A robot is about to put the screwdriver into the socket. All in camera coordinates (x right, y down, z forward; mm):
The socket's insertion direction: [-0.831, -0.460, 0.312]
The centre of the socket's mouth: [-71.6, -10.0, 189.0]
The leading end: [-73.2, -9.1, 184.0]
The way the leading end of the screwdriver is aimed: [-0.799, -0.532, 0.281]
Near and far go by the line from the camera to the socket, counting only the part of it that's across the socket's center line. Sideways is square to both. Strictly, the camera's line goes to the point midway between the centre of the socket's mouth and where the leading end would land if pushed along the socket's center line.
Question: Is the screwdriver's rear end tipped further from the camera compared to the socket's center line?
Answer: yes

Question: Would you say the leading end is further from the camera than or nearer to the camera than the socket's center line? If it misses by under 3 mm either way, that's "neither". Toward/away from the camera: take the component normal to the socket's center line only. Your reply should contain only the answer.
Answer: nearer

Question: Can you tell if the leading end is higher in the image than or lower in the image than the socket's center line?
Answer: lower

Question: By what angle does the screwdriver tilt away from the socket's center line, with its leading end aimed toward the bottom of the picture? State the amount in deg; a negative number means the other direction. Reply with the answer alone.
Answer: -4
